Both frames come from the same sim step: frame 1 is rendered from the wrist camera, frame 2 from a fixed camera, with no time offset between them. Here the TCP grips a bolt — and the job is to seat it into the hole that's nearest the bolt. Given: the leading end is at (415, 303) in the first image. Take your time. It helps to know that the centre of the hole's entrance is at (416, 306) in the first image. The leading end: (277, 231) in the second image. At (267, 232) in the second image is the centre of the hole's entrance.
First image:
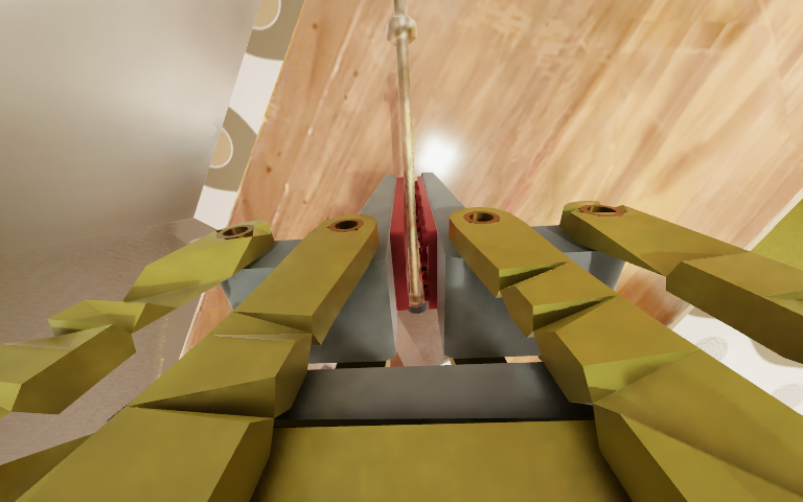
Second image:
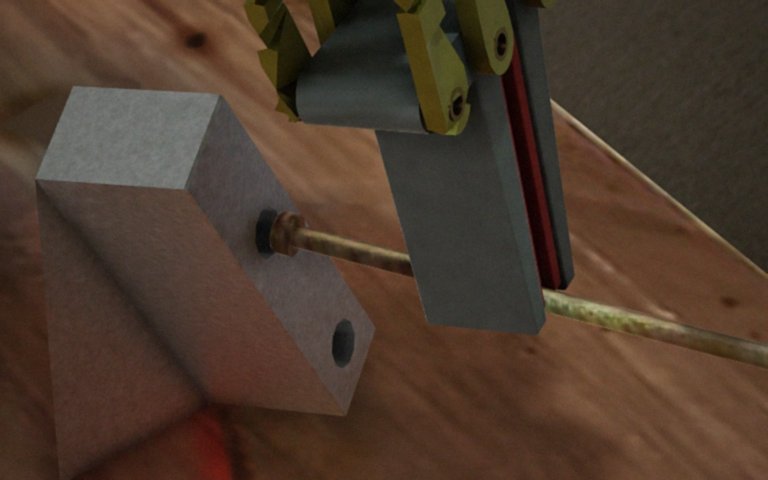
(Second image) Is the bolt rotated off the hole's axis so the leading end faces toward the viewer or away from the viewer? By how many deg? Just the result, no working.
toward, 6 degrees

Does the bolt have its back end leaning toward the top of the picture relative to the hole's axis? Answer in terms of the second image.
no

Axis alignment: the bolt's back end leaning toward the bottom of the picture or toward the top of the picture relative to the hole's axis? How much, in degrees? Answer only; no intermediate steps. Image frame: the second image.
down, 9 degrees
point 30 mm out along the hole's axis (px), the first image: (413, 251)
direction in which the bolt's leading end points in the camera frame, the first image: [0.06, 0.95, 0.30]
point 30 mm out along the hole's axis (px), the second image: (405, 243)
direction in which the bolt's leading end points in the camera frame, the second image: [-0.91, -0.23, 0.33]
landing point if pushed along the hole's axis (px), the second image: (268, 230)
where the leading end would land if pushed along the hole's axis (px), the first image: (415, 306)
